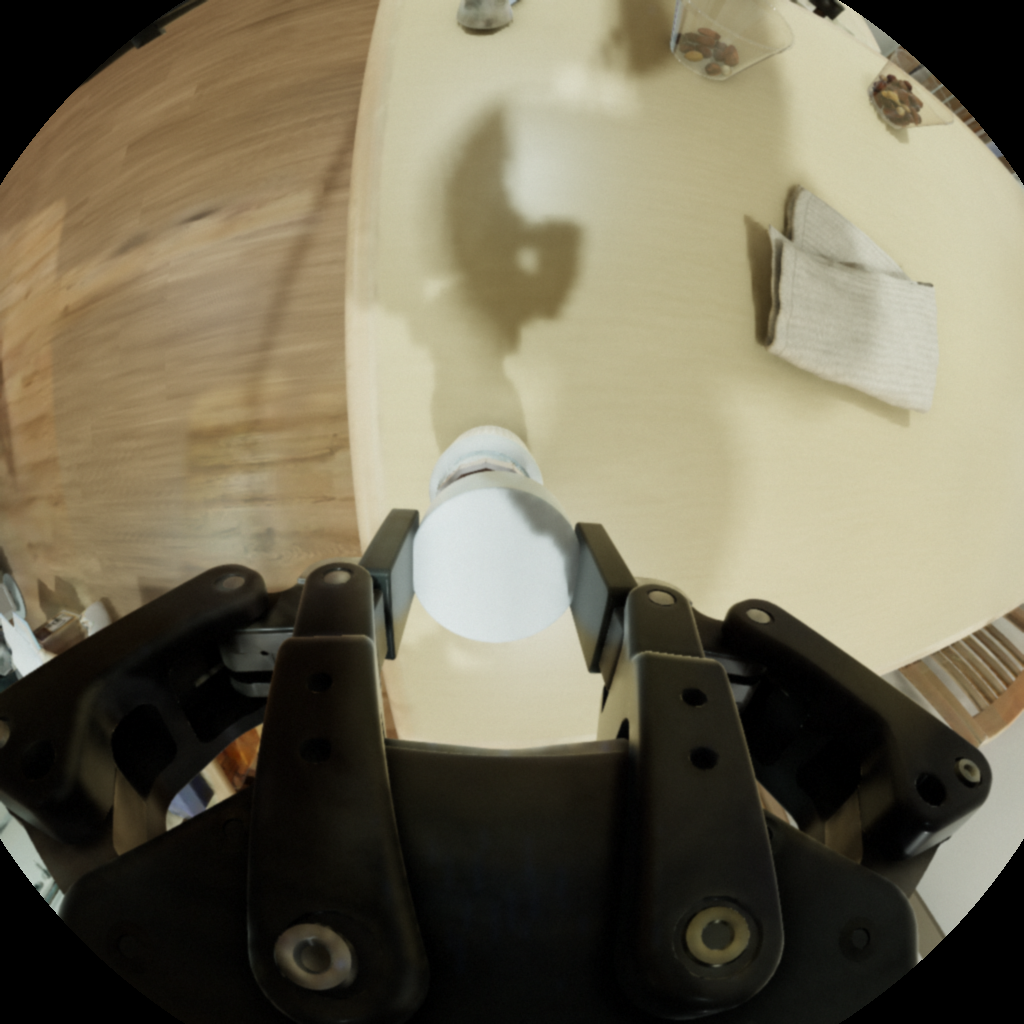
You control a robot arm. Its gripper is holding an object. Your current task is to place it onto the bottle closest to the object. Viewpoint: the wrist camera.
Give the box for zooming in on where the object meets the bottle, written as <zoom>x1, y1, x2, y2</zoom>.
<zoom>340, 370, 630, 660</zoom>
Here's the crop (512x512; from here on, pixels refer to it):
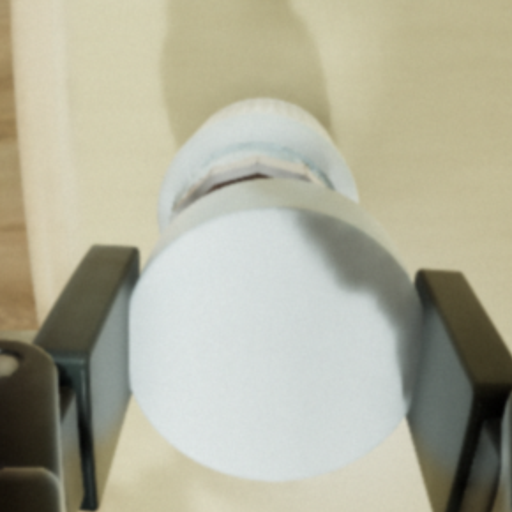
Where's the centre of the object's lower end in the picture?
x=275, y=311
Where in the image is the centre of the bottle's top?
x=258, y=256
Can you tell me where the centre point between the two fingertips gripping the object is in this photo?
x=275, y=314
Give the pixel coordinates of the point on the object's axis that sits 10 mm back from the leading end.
x=274, y=337
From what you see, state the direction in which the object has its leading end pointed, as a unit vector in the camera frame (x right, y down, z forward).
[-0.03, -0.32, 0.95]
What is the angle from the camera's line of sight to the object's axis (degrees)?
23
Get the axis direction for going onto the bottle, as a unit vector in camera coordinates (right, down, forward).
[-0.04, -0.27, 0.96]
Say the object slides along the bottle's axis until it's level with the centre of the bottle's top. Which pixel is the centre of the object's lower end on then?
x=274, y=257
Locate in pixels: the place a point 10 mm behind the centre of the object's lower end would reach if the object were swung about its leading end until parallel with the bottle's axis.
x=275, y=334
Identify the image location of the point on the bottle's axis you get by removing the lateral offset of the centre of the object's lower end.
x=255, y=310
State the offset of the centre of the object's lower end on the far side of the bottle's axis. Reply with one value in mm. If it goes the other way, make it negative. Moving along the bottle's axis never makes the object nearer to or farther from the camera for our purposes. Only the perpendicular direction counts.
0.1
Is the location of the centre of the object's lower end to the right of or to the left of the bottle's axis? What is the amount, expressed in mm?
3.2 mm right
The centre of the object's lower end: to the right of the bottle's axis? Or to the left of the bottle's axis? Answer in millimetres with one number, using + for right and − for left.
3.2
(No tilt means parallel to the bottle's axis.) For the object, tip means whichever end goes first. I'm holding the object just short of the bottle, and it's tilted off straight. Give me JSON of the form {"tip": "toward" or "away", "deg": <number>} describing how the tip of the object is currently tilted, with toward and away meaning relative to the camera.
{"tip": "toward", "deg": 3}
